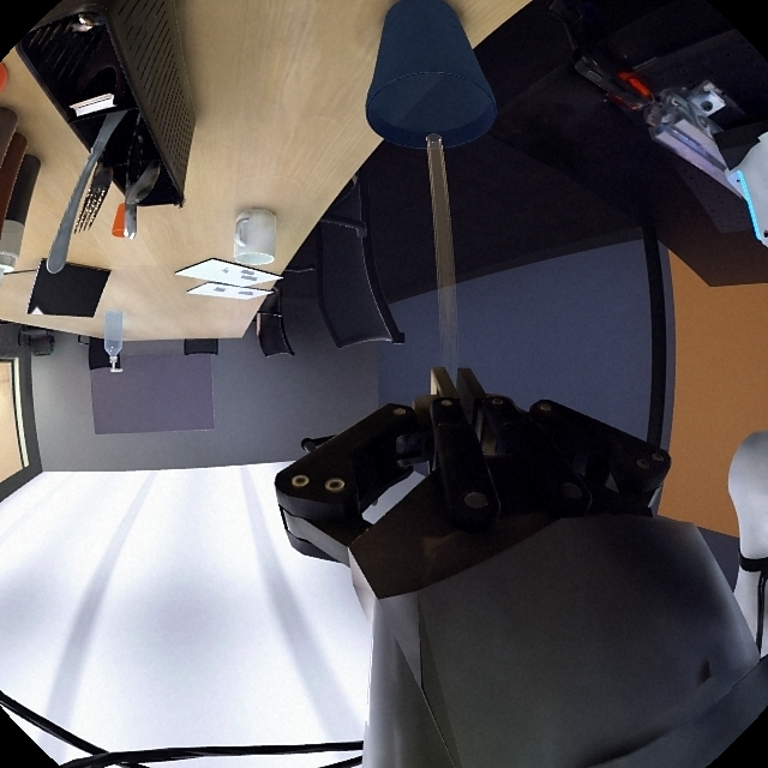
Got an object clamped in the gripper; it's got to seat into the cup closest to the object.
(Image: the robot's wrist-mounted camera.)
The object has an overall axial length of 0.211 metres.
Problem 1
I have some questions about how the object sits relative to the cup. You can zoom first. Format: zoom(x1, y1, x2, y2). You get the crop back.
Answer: zoom(320, 0, 530, 210)
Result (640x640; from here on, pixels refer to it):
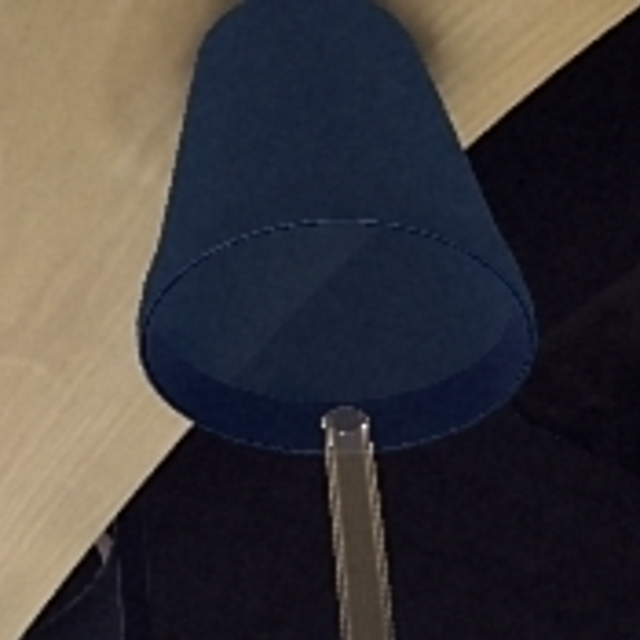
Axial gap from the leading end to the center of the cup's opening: 17.0 mm
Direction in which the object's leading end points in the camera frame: [-0.01, -1.00, 0.04]
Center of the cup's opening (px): (338, 352)
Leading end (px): (345, 419)

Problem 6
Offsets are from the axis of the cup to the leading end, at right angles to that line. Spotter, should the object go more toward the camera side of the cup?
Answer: Yes

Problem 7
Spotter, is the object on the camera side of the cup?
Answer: No

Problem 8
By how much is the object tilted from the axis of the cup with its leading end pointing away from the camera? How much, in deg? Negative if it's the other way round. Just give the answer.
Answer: +6

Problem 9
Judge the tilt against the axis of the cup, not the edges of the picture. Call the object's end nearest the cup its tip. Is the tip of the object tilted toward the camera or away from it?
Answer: away

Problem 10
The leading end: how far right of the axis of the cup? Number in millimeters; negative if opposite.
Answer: +0.4
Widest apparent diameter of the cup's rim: 383 px
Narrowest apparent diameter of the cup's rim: 226 px
